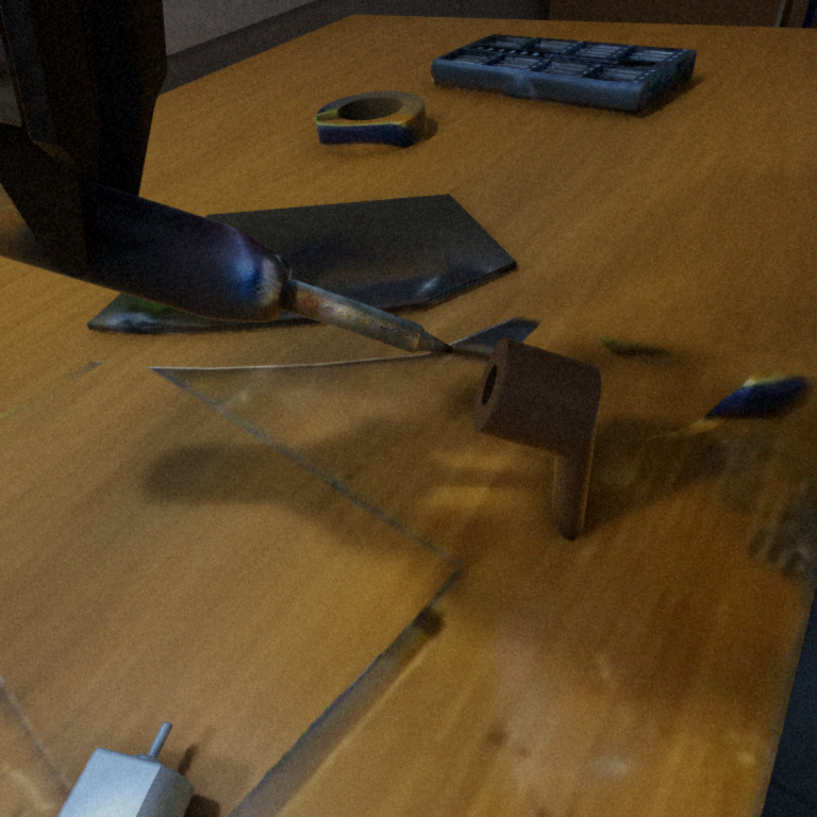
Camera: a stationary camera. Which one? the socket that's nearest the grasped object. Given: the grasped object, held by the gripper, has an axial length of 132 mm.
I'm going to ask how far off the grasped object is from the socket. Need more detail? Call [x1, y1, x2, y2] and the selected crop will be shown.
[340, 240, 550, 450]
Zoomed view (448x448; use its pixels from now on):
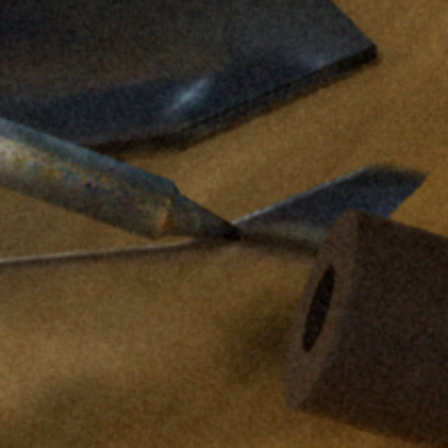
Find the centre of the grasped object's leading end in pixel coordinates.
[243, 236]
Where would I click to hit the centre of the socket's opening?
[318, 309]
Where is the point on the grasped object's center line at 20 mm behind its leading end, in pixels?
[64, 182]
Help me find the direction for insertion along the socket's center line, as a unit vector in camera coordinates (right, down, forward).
[0.96, 0.28, 0.10]
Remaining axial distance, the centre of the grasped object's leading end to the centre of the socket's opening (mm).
8.6 mm
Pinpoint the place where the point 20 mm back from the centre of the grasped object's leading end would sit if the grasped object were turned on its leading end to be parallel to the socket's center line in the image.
[64, 182]
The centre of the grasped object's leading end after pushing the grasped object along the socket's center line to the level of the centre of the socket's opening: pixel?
[319, 259]
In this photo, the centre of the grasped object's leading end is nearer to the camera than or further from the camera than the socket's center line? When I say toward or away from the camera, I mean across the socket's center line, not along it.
further
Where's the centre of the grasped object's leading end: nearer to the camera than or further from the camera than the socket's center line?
further
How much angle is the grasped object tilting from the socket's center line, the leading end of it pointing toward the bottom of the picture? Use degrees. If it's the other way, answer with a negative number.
0
